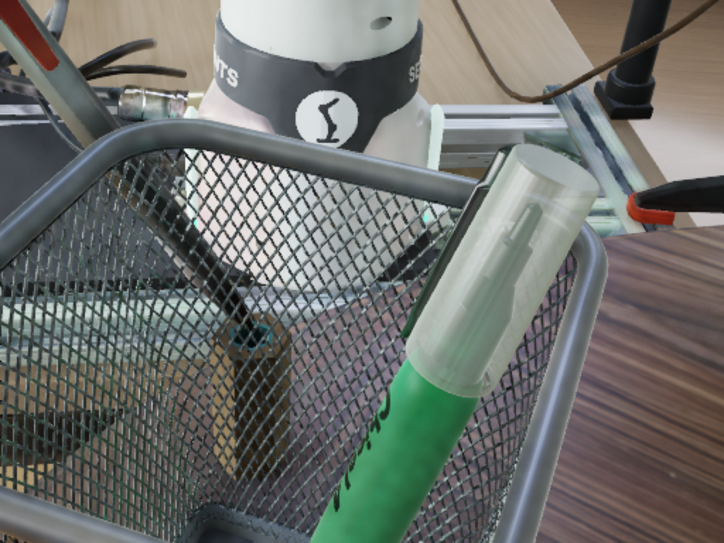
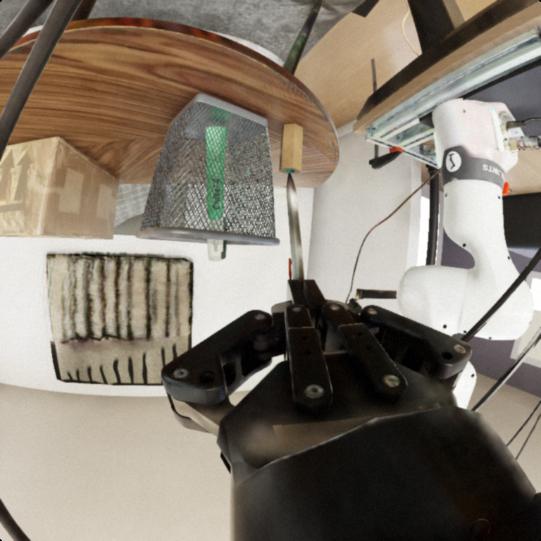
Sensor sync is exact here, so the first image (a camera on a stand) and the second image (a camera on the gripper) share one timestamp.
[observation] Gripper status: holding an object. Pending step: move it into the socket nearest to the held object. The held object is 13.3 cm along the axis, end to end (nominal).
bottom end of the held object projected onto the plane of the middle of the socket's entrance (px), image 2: (289, 171)
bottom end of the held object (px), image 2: (289, 172)

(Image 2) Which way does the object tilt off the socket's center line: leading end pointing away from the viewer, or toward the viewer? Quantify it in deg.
away, 28°

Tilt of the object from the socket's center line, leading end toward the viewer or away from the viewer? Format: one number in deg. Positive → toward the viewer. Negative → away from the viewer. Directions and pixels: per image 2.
-28
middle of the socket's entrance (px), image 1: (251, 335)
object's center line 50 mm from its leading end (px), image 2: (293, 218)

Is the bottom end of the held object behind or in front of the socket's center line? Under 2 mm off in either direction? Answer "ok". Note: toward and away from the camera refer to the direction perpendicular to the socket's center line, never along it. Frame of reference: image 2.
ok

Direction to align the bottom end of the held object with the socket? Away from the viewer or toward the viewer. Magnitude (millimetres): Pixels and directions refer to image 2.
toward, 0.2 mm
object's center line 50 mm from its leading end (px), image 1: (140, 185)
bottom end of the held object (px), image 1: (252, 331)
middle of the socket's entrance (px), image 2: (289, 171)
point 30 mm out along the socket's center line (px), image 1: (250, 237)
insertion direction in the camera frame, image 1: [-0.06, 0.80, 0.60]
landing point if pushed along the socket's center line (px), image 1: (252, 336)
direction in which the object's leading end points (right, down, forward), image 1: [0.42, 0.67, 0.61]
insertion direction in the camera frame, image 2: [0.06, -0.99, -0.08]

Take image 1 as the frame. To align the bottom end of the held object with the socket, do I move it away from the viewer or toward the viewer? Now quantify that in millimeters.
away, 0.3 mm
